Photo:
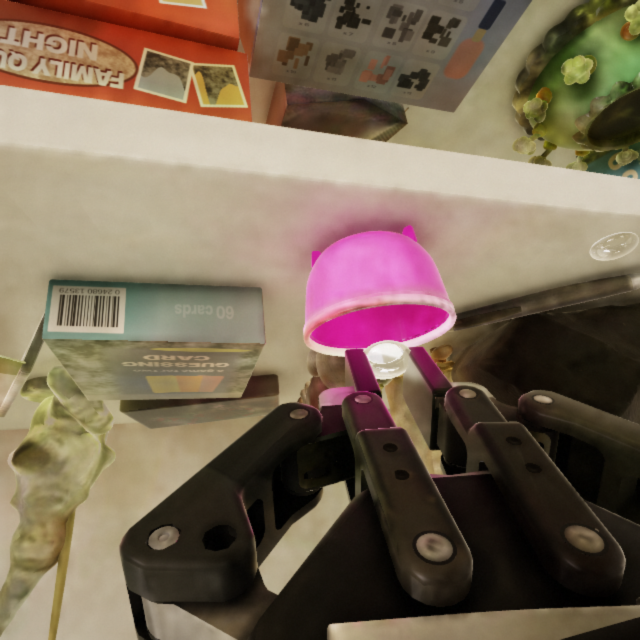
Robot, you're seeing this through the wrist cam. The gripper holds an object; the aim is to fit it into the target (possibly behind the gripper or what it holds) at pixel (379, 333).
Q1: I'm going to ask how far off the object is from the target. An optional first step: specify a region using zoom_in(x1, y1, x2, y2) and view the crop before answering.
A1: zoom_in(290, 220, 530, 460)
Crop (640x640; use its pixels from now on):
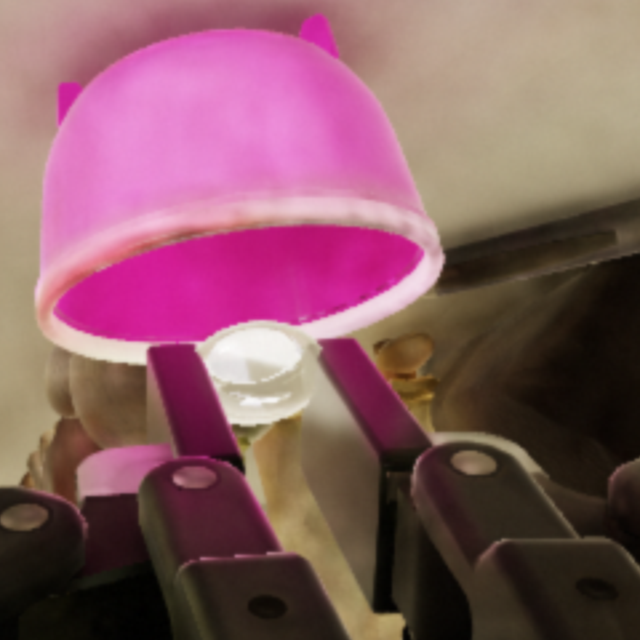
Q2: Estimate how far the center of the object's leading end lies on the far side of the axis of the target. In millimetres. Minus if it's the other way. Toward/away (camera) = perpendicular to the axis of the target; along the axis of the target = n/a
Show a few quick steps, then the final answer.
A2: Leading end at (251,356), target at (238,303)
Gap along the axis ≈ 8.1 mm
Pushed straight in, it lands at (242,302)
Its miss has a component of 0.4 px nearer to the camera
Scale that way ≈ 2.23 px/mm
Offset = 0.4 / 2.23 = 0.2 mm
=> -0.2
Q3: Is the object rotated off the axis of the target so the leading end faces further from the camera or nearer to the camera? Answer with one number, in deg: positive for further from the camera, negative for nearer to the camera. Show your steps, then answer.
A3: If it were straight, the object would be seen about 74° from end-on
It's seen about 53° from end-on
Its back end leans 74 - 53 = 21° nearer to the camera, so its leading end points further from the camera
=> 21
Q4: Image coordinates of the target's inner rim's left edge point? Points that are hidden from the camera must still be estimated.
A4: (54,332)
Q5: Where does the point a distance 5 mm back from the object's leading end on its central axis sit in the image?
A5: (257,384)
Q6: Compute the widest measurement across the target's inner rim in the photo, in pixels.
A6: 381 px
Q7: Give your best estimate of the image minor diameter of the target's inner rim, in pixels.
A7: 123 px
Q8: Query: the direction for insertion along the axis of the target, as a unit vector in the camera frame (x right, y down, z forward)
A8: [-0.11, -0.93, 0.36]
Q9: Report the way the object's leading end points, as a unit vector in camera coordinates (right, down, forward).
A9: [-0.06, -0.74, 0.67]
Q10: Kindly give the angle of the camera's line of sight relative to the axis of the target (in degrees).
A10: 71°
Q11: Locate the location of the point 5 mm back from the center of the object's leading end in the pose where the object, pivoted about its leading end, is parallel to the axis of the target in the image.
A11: (257,390)
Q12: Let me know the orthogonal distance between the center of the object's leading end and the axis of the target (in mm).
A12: 0.6 mm
